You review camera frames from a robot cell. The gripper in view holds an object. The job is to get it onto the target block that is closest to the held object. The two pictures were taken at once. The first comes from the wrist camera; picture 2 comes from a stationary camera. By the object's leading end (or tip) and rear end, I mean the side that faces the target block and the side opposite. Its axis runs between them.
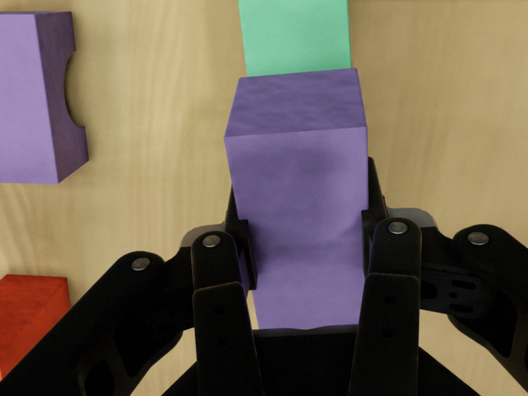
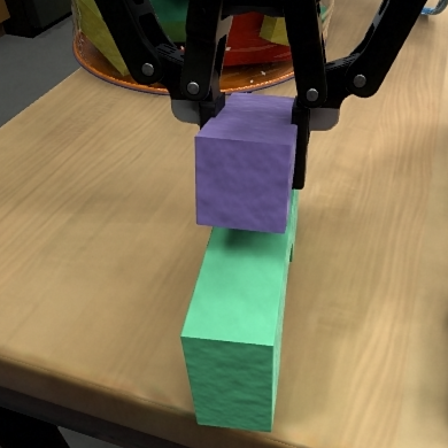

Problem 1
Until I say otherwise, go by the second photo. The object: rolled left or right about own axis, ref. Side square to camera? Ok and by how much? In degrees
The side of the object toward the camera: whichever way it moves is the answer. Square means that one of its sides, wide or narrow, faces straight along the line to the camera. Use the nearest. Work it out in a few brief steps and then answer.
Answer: Across its leading end, its midline runs from (215, 188) to (292, 196)
Square to the camera, that would run from (215, 190) to (293, 194)
So it's rolled about 8° left
Answer: 8° left
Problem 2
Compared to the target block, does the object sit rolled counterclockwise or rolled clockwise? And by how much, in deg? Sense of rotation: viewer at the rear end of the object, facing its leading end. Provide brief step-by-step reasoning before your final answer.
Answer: Across its leading end, its midline runs from (215, 188) to (292, 196)
Matched to the target block, that would run from (215, 189) to (293, 196)
So it's rolled about 1° clockwise
Answer: 1° clockwise
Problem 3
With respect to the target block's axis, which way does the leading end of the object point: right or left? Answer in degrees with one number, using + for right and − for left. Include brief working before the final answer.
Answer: Leading end at (254, 192)
30 mm back along its center line: (256, 131)
If it were straight, that would be at (253, 138)
The difference has a component of 3.5 px right
At about 2.29 px/mm, that's 3.5 / 2.29 = 1.5 mm
Its rear end leans asin(1.5 / 30) = 3° that way, so its leading end points left
Answer: -3
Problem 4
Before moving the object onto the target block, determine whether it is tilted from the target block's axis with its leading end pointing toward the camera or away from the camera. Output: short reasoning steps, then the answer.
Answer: If it were straight, the object would be seen about 51° from end-on
It's seen about 66° from end-on
Its rear end leans 66 - 51 = 15° away from the camera, so its leading end points toward the camera
Answer: Toward
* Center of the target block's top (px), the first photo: (307, 162)
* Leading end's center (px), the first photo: (306, 173)
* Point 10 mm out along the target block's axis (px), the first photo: (306, 170)
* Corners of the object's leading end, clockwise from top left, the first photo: (238, 77), (357, 67), (361, 252), (265, 256)
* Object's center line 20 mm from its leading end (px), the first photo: (305, 208)
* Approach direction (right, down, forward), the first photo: [0.09, -0.35, 0.93]
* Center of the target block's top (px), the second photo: (254, 212)
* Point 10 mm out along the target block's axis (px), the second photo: (254, 197)
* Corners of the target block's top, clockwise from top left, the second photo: (241, 128), (303, 133), (274, 346), (178, 336)
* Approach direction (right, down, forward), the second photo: [-0.03, 0.73, 0.69]
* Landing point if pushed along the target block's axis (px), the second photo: (254, 212)
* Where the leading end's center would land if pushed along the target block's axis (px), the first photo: (306, 163)
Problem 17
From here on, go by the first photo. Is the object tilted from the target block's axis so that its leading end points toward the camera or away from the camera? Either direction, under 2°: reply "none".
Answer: Toward
